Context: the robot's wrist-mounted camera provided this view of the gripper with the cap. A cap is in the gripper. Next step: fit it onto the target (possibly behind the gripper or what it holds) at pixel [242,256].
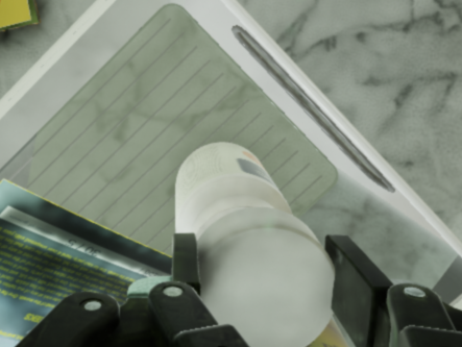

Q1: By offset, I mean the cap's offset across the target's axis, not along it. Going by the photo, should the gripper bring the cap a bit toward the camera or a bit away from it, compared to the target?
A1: A bit away from the camera, 3.6 mm.

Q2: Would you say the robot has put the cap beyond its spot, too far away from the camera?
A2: No

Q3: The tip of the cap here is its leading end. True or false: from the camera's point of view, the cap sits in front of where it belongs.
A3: True

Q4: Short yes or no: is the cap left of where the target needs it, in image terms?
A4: No

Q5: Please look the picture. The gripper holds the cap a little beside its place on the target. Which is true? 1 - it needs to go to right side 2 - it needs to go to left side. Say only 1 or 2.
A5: 2
